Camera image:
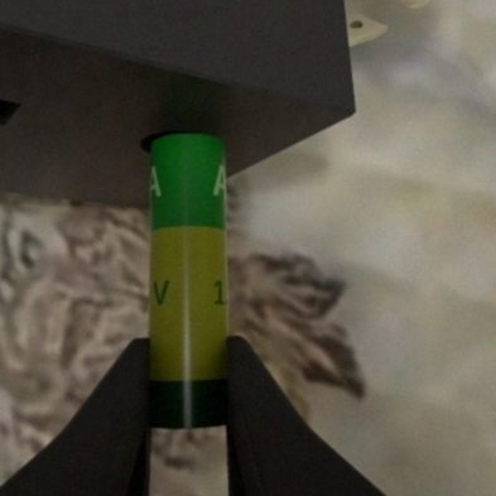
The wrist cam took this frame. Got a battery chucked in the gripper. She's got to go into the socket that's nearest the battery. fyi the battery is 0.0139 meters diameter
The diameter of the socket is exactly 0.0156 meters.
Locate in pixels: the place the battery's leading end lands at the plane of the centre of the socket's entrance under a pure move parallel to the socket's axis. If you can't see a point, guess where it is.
(187, 130)
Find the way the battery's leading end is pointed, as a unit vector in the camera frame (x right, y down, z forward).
[-0.02, -0.95, 0.31]
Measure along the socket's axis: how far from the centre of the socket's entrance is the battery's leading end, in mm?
1.7 mm
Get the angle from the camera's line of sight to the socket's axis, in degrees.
70
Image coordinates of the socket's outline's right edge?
(217, 144)
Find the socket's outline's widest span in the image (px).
77
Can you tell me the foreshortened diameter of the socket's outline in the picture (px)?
27
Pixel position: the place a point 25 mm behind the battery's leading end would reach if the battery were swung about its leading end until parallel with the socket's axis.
(189, 270)
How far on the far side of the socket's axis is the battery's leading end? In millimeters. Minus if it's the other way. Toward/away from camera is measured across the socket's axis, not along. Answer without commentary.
-8.2
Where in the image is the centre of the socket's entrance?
(178, 145)
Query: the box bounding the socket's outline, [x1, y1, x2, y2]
[139, 130, 216, 157]
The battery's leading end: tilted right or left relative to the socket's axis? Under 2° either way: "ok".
ok
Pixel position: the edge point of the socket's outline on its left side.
(139, 145)
